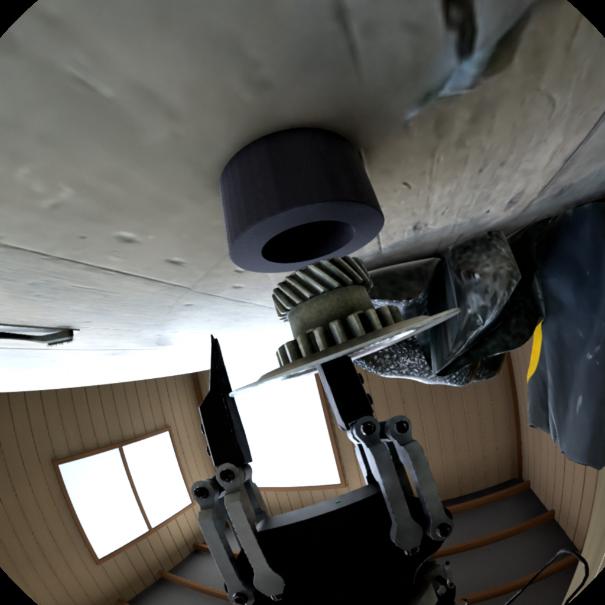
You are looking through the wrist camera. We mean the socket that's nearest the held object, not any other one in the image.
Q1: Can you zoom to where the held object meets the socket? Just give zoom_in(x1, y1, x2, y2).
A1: zoom_in(170, 210, 380, 420)
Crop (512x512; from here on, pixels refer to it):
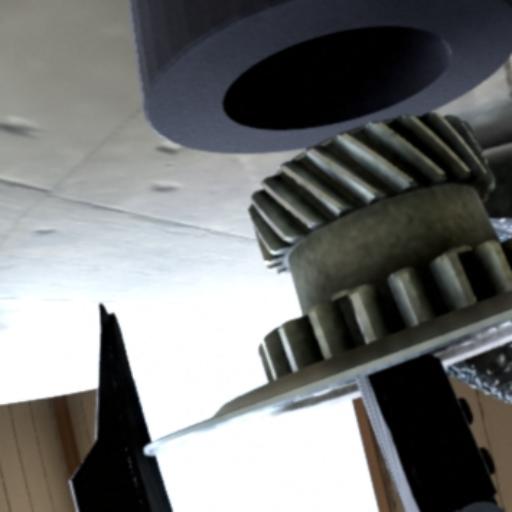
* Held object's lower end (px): (359, 166)
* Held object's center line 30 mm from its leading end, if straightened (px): (395, 313)
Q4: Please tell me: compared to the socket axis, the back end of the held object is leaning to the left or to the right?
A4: Right
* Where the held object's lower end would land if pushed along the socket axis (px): (337, 85)
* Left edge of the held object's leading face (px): (251, 206)
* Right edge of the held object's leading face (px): (466, 128)
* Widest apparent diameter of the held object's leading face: 231 px
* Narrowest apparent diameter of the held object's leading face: 79 px
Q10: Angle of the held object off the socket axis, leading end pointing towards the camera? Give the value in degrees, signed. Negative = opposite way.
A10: -5
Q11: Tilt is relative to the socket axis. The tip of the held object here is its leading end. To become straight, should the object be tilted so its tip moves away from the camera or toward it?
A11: It should be tilted so its tip moves toward the camera.
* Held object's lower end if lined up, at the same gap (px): (359, 166)
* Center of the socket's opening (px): (338, 84)
